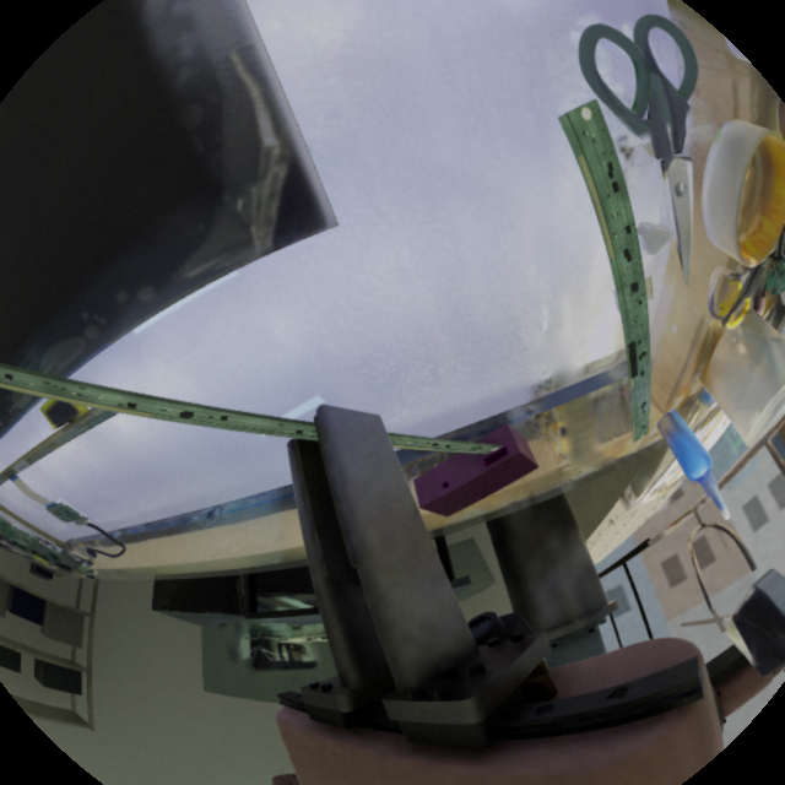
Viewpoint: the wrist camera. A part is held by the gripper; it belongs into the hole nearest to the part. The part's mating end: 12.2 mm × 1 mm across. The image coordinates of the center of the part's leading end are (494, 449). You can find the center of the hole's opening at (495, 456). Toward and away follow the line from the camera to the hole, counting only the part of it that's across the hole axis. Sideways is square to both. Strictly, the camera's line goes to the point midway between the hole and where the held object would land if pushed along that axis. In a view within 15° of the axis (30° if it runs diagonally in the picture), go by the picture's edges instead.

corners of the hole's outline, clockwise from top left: (482, 459), (505, 445), (508, 453), (485, 467)
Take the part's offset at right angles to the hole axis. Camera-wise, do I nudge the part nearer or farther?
nearer
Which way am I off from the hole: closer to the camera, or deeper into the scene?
Deeper into the scene.
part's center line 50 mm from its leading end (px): (447, 446)
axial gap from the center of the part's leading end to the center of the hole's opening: 2.5 mm
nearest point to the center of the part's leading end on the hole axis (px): (493, 455)
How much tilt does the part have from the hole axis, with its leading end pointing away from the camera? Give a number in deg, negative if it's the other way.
8
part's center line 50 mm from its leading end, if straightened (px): (451, 418)
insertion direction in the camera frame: [0.66, 0.44, 0.61]
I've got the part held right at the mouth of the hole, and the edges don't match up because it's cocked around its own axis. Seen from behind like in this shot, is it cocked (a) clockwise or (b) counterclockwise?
a
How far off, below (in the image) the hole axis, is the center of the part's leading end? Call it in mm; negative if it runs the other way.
-3.2
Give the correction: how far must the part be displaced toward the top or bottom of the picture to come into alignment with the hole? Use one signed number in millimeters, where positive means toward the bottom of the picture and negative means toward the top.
+3.2 mm
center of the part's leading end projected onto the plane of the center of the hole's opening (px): (496, 451)
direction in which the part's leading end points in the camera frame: [0.71, 0.17, 0.68]
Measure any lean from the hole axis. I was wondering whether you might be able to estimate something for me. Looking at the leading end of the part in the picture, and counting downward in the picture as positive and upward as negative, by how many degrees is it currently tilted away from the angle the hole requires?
-14°
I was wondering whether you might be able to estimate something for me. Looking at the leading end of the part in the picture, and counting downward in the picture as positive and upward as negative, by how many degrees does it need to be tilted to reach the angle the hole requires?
+14°
